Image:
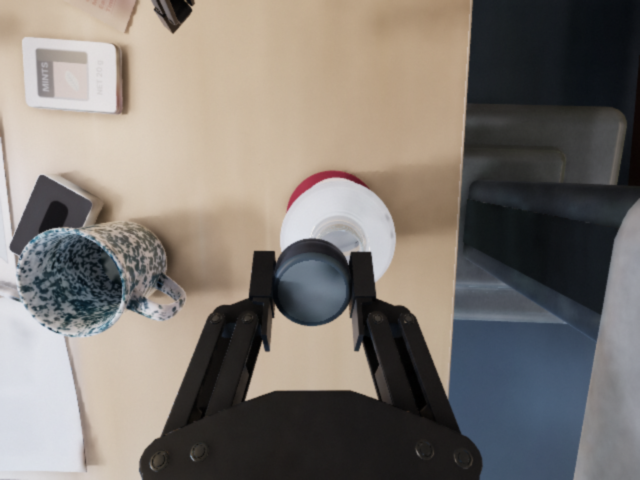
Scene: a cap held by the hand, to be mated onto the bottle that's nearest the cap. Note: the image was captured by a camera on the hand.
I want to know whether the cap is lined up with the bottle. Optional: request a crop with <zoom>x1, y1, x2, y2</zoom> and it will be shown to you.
<zoom>220, 180, 400, 360</zoom>
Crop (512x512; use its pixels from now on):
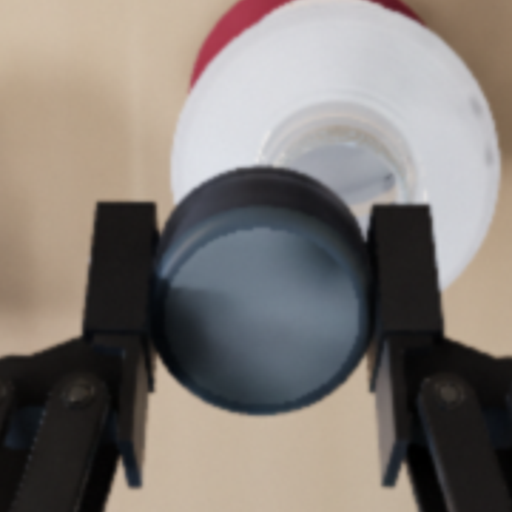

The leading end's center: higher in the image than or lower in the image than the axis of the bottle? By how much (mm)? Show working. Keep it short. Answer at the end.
Leading end at [261, 265], bottle at [337, 209]
Gap along the axis ≈ 25.0 mm
Pushed straight on, it lands at [270, 226]
Its miss has a component of 16.9 px toward the bottom of the picture
Scale that way ≈ 5.81 px/mm
Offset = 16.9 / 5.81 = 2.9 mm
Answer: 2.9 mm lower

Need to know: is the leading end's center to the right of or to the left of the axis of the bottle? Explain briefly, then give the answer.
Leading end at [261, 265], bottle at [337, 209]
Gap along the axis ≈ 25.0 mm
Pushed straight on, it lands at [270, 226]
Its miss has a component of 67.3 px to the left
Scale that way ≈ 5.95 px/mm
Offset = 67.3 / 5.95 = 11.3 mm
Answer: Left

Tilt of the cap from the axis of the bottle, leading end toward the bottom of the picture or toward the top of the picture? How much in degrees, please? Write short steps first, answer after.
Leading end at [261, 265]
10 mm back along its center line: [261, 294]
If it were straight, that would be at [257, 284]
The difference has a component of 10.1 px toward the bottom of the picture
At about 7.08 px/mm, that's 10.1 / 7.08 = 1.4 mm
Its tail end leans asin(1.4 / 10) = 8° that way, so its leading end points toward the top of the picture
Answer: 8° up

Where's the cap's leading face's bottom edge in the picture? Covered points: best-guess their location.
[262, 359]

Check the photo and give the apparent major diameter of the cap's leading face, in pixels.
211

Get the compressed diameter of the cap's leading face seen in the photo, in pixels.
194

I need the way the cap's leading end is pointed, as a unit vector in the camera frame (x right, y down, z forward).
[-0.02, -0.31, 0.95]

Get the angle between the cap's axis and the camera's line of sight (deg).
23

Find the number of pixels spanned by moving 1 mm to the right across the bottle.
6.0
